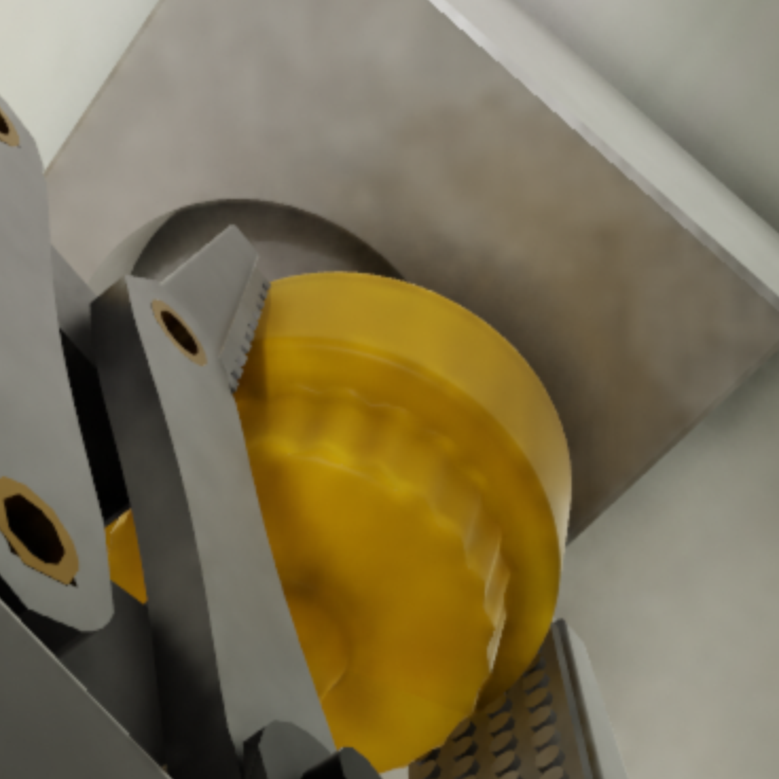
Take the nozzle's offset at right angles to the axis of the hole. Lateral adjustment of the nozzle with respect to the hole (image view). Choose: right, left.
Left
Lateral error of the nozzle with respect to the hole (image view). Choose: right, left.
Right
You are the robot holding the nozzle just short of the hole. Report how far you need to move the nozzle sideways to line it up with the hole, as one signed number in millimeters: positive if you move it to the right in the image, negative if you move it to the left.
-15.2 mm
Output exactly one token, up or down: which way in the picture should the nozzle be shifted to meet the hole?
up
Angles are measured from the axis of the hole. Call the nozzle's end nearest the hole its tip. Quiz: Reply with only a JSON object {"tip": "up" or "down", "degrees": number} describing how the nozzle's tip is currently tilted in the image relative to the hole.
{"tip": "up", "degrees": 6}
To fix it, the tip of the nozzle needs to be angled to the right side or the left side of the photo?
It needs to be angled to the right side.
